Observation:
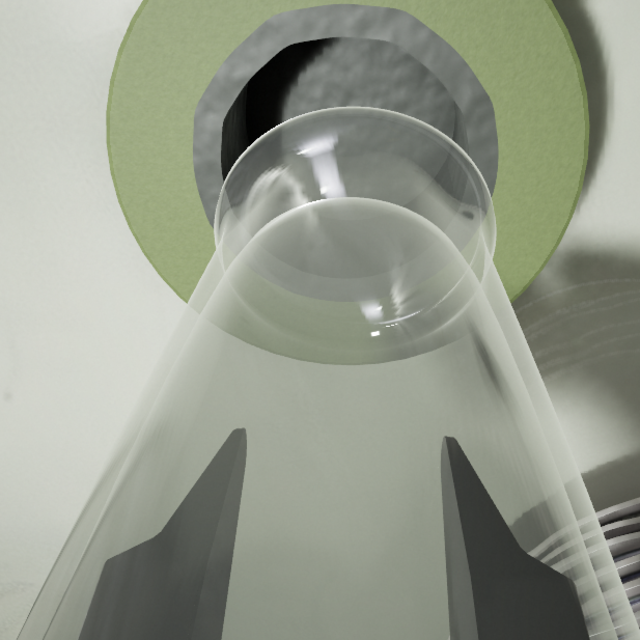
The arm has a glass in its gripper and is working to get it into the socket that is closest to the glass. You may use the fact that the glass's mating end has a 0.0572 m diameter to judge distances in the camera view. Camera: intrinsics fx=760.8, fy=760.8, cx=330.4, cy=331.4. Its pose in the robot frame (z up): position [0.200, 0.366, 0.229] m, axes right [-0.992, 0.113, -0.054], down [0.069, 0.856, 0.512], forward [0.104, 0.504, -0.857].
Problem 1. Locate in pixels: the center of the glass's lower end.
(354, 229)
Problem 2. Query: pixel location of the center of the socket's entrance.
(343, 166)
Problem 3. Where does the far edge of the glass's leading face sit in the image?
(343, 327)
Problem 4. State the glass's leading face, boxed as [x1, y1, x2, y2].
[220, 103, 489, 328]
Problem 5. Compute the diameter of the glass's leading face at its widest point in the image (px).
269
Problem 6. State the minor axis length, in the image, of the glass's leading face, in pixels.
224
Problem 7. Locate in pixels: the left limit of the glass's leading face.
(220, 218)
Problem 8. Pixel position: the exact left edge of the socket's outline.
(218, 154)
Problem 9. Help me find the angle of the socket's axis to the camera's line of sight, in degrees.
19
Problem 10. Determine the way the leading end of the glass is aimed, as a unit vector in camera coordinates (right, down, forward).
[0.05, -0.68, 0.73]
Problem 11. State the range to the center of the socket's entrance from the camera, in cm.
18.8 cm
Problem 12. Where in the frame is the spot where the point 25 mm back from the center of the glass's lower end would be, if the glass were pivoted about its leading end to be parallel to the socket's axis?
(350, 284)
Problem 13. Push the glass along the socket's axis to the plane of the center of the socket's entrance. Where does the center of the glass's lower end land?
(357, 178)
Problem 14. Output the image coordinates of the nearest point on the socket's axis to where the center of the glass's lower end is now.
(337, 215)
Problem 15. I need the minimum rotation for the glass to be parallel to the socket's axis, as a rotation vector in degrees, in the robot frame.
[12, -1, 0]
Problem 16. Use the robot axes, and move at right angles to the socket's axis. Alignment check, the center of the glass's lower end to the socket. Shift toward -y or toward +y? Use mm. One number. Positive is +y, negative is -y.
-3.4
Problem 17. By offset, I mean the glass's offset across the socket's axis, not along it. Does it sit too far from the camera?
Yes.
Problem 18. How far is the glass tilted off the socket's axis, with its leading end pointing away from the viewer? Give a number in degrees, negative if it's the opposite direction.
-12
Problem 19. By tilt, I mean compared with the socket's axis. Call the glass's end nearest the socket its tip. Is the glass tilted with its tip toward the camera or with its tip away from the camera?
It's tilted 12° with its tip toward the camera.
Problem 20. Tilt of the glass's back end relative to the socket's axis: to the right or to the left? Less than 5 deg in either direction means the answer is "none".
none
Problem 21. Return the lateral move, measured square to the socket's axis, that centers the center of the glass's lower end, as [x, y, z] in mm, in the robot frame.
[3.1, -3.4, 0.0]
